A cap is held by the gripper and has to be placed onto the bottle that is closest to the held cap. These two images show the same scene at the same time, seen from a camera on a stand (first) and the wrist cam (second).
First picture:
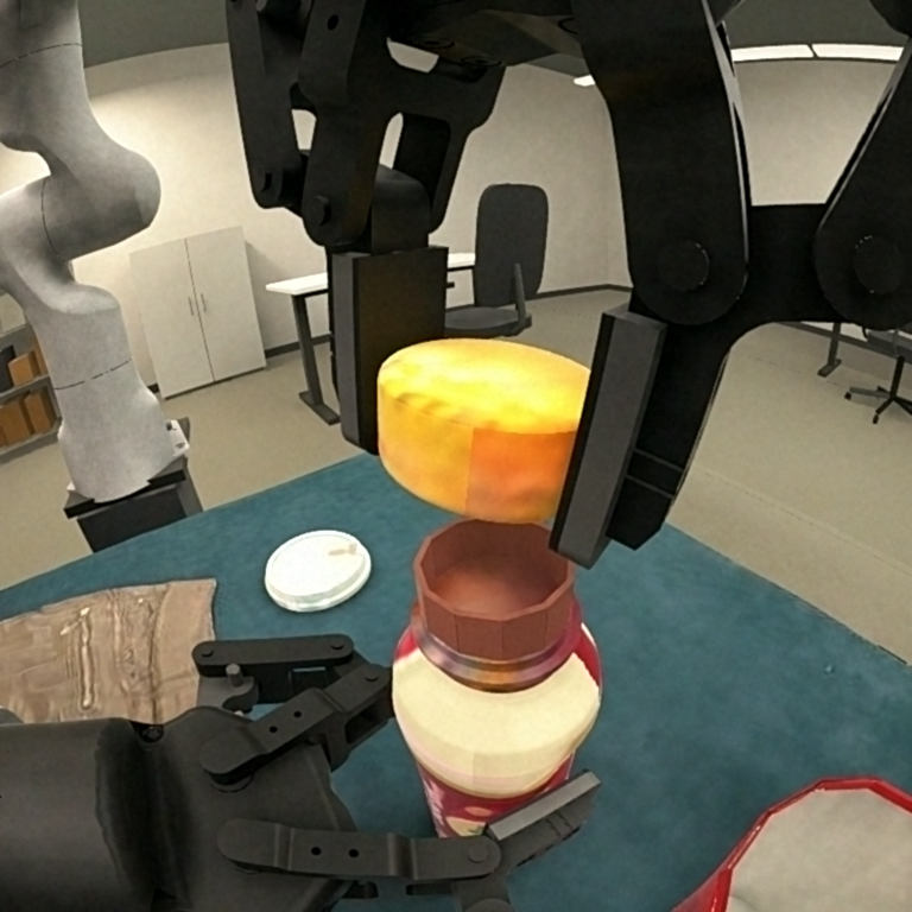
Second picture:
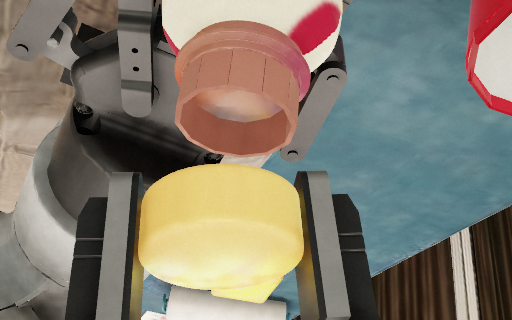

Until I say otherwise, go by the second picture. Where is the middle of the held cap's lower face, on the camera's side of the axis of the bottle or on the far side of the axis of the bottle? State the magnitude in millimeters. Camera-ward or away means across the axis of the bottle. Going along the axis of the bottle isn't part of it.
camera's side, 0.4 mm

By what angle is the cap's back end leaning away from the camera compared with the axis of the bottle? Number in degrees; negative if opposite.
-2

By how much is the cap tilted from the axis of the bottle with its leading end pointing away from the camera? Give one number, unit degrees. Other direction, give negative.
+2

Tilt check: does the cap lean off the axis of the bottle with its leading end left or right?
left
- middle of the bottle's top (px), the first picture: (494, 559)
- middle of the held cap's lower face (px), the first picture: (490, 457)
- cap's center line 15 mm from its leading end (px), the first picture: (500, 379)
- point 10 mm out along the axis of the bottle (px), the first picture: (493, 519)
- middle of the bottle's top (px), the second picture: (234, 125)
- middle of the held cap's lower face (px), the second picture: (222, 200)
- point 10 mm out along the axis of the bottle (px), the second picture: (230, 156)
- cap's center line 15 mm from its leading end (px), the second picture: (223, 256)
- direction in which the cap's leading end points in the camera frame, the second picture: [-0.06, -0.84, 0.55]
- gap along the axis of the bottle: 23.1 mm
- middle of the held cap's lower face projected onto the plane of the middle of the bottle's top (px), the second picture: (234, 124)
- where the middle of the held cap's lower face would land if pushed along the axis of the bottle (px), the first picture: (494, 557)
